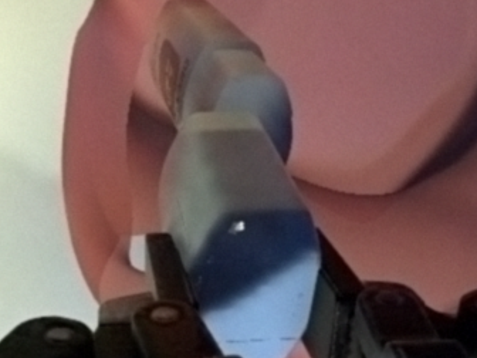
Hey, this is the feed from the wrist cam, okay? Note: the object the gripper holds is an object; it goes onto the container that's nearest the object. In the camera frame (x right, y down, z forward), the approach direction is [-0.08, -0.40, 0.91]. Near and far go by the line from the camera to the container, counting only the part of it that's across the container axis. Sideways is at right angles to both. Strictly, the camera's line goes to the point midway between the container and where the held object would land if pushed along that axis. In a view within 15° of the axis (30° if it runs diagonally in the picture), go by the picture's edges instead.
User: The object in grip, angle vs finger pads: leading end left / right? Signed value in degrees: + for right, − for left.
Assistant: -1

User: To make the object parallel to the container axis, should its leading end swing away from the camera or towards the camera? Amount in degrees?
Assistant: Away, 3 deg

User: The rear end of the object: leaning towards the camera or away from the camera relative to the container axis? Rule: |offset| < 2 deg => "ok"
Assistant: Away

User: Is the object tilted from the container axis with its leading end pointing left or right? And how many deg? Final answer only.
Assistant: Right, 5 deg

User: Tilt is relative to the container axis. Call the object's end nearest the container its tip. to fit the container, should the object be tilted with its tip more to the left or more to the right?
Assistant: left
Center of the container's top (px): (250, 143)
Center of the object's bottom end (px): (215, 191)
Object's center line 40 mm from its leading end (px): (247, 290)
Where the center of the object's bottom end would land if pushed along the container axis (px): (198, 158)
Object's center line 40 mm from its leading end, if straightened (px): (256, 275)
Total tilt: 6 deg
